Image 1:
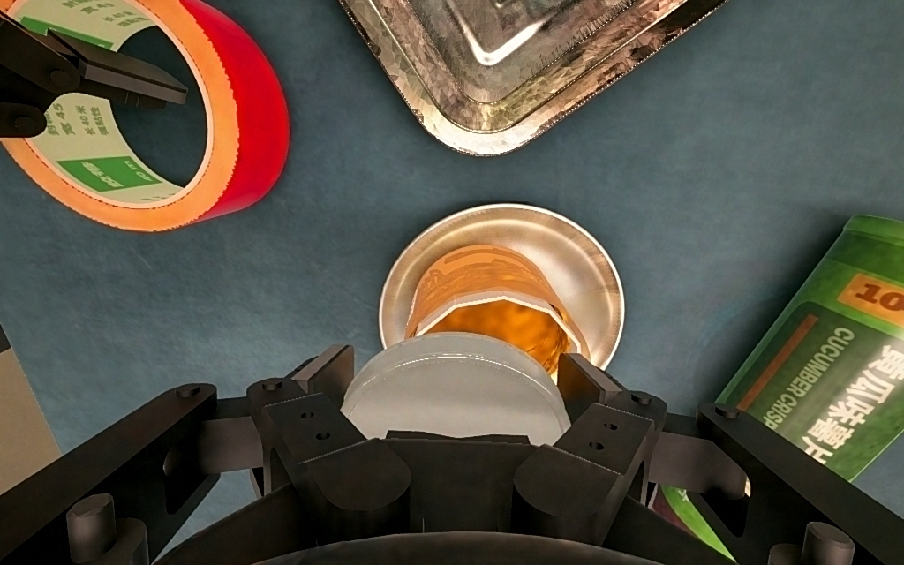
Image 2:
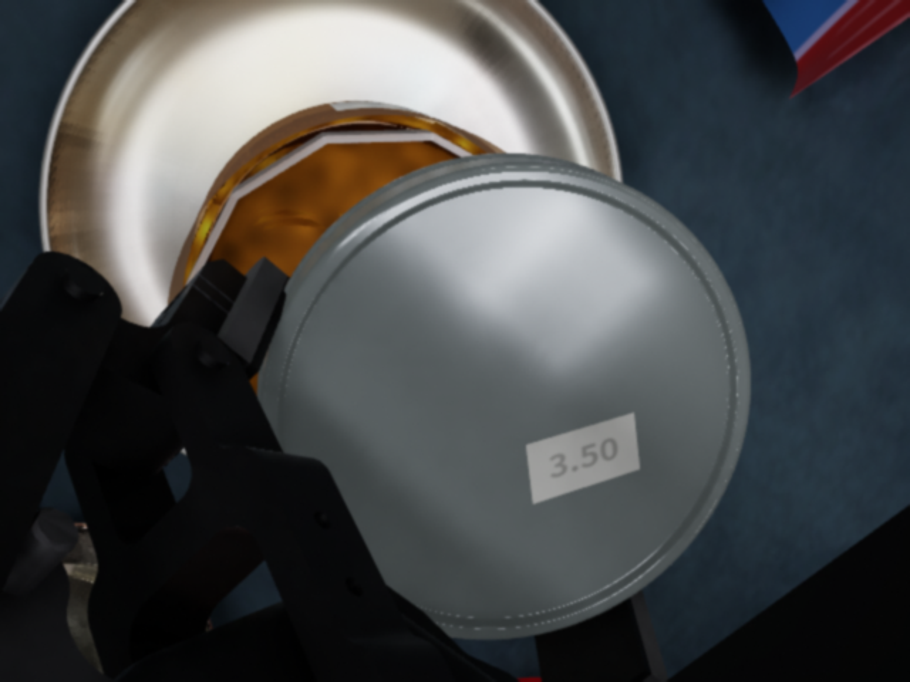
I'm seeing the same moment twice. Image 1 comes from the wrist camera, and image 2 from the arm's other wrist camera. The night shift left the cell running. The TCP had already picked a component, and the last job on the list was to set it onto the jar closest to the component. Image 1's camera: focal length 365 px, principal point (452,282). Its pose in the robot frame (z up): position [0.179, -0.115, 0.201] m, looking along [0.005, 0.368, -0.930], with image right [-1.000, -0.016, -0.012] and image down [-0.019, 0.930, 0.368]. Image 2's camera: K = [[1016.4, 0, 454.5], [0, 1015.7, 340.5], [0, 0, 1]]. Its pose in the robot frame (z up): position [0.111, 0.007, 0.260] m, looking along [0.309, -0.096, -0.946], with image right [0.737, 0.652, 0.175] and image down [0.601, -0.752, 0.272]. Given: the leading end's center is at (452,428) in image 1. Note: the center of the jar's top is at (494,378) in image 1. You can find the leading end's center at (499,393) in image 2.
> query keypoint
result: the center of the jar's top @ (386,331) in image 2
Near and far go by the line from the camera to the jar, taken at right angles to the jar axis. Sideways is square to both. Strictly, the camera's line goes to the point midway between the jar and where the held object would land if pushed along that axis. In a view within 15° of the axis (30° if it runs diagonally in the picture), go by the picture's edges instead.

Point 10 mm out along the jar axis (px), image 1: (496,393)
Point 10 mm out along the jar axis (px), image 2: (392,346)
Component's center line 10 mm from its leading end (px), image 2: (512,411)
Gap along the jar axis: 22.2 mm
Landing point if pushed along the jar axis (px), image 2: (475,357)
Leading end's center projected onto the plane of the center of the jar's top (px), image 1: (453,391)

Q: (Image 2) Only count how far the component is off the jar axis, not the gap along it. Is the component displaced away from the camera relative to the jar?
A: Yes

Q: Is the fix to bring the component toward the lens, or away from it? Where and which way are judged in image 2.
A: Toward the lens, 13.7 mm.

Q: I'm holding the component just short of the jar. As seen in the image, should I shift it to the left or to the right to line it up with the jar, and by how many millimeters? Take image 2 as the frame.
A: To the left, 12.9 mm
